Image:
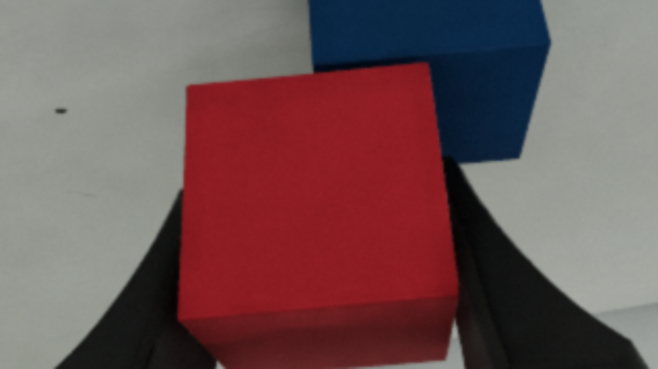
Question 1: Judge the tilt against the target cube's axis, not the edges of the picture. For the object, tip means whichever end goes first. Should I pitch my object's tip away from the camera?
Yes.

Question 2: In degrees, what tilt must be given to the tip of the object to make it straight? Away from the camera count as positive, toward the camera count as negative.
+2°

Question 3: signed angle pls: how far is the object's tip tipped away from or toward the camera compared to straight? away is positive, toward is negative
-2°

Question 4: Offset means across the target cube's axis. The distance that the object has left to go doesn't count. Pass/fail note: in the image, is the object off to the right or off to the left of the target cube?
Off to the left

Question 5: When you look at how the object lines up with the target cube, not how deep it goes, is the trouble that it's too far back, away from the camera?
No

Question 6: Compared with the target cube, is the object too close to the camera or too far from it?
Too close

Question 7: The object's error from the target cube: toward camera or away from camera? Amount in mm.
Toward camera, 2 mm.
